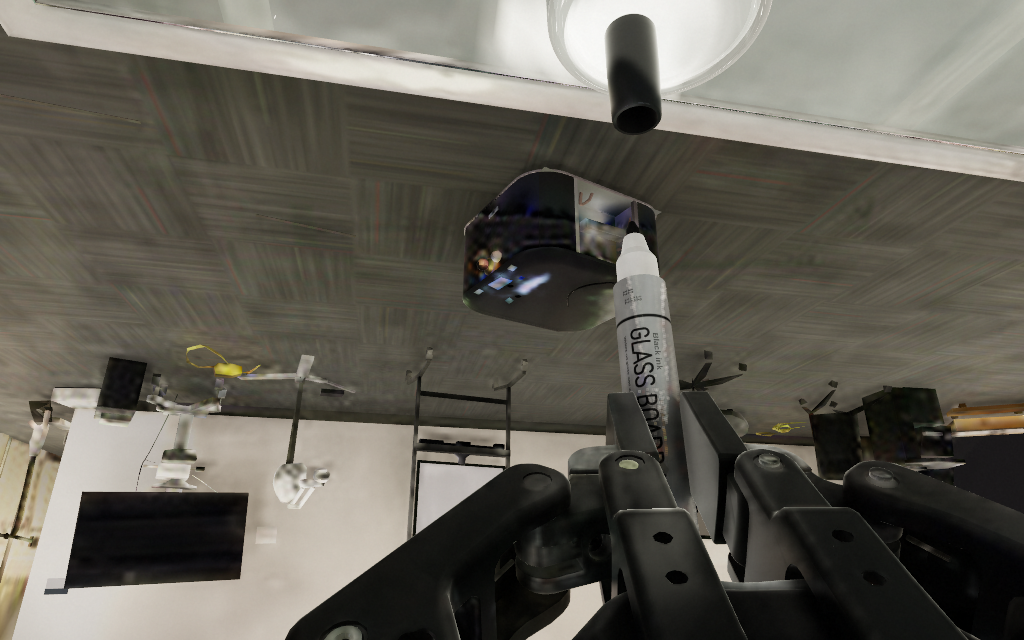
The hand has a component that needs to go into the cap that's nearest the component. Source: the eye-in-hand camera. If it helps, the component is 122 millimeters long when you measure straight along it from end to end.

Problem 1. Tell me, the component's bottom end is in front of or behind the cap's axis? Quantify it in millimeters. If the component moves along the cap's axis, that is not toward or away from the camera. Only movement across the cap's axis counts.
6 mm behind
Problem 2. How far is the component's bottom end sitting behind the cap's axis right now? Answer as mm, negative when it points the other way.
6
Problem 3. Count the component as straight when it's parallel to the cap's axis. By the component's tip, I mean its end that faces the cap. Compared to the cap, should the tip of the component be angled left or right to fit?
Right.
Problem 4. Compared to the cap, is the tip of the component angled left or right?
Left.
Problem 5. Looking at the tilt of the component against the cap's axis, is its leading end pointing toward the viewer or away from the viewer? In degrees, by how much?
4.9 degrees away
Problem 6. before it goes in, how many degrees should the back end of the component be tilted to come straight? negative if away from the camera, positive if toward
-4.9°
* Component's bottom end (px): [631, 221]
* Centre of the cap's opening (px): [636, 120]
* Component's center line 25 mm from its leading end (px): [639, 289]
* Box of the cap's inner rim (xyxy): [616, 105, 657, 133]
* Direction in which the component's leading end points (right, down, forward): [-0.01, -0.89, 0.46]
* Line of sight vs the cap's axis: 51.0 degrees
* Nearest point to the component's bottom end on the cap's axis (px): [644, 210]
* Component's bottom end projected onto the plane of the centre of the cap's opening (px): [625, 133]
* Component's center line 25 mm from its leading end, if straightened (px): [637, 293]
